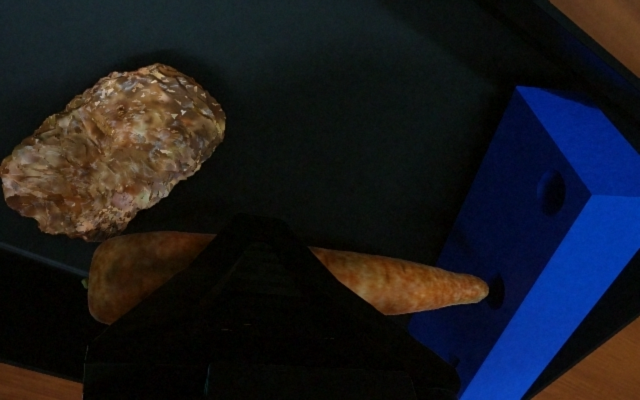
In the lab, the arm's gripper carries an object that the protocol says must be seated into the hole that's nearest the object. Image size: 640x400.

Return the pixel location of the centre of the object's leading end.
(487, 289)
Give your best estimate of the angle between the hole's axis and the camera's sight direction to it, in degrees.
61.3°
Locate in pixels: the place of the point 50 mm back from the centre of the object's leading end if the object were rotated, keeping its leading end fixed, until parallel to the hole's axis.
(345, 287)
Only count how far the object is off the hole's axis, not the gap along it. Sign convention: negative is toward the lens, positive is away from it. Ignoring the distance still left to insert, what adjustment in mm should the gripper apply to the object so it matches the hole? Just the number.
-1.7
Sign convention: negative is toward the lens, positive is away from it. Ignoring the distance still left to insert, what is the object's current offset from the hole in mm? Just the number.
1.7
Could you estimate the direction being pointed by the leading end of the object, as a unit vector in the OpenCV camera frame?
[0.95, 0.07, 0.29]
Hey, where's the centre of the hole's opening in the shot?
(494, 289)
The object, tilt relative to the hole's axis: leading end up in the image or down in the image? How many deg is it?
down, 0.4°
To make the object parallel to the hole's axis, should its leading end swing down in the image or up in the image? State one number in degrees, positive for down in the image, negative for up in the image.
-0.4
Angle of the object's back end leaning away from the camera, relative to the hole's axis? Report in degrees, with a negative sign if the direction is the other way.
-5.8
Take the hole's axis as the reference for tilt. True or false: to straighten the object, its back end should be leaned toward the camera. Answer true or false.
false
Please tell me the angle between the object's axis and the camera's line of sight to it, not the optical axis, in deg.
56.1°
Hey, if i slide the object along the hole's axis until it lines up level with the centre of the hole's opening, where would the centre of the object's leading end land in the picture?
(491, 289)
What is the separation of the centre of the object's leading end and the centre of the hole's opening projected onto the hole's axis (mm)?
1.4 mm
